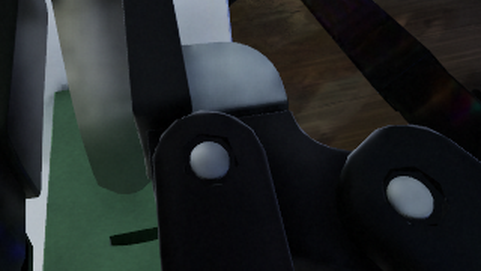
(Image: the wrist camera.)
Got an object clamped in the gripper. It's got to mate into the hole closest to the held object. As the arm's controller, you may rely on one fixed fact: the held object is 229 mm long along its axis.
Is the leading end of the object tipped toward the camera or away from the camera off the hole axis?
Away
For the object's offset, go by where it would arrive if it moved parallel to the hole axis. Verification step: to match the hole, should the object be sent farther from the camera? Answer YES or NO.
YES
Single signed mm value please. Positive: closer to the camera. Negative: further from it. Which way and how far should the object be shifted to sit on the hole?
-1.1
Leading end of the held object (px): [130, 189]
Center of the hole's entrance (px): [140, 236]
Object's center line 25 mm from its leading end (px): [118, 136]
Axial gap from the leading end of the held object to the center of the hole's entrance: 0.0192 m
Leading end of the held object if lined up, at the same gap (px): [130, 185]
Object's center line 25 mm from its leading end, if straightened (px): [115, 115]
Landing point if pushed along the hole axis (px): [140, 240]
